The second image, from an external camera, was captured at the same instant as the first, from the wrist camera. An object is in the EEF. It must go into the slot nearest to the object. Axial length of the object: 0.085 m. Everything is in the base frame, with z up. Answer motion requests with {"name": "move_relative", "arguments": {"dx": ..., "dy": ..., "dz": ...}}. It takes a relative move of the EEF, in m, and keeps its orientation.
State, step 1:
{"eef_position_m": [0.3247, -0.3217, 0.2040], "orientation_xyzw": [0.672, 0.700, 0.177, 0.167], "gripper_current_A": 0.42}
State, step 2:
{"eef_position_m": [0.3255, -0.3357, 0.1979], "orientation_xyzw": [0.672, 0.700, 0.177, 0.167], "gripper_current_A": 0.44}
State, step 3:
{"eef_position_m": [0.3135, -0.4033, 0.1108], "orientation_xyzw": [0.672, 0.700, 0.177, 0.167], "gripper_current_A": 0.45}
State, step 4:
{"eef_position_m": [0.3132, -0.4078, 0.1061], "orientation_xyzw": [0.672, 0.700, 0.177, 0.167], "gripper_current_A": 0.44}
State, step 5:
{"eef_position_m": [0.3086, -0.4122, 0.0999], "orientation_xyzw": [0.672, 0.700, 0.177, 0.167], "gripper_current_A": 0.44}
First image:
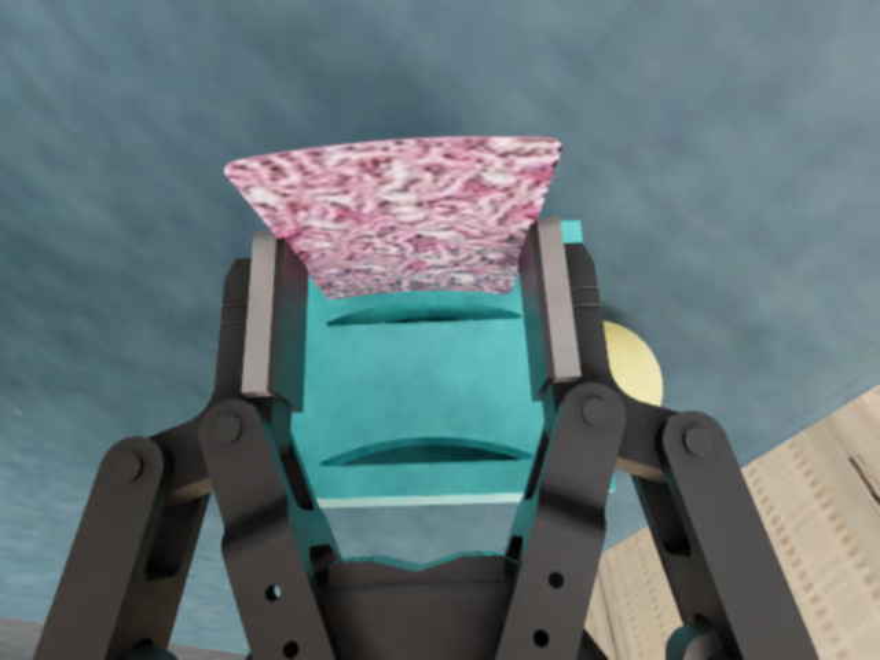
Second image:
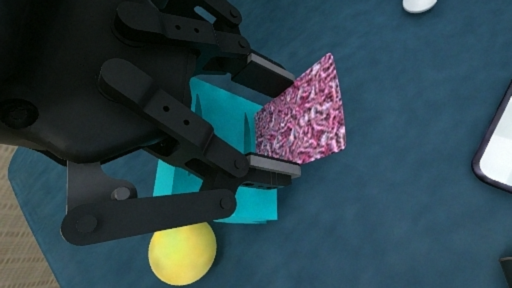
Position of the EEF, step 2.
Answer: [0.3255, -0.3357, 0.1979]
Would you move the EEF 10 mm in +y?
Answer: {"name": "move_relative", "arguments": {"dx": 0.0000, "dy": 0.0100, "dz": 0.0000}}
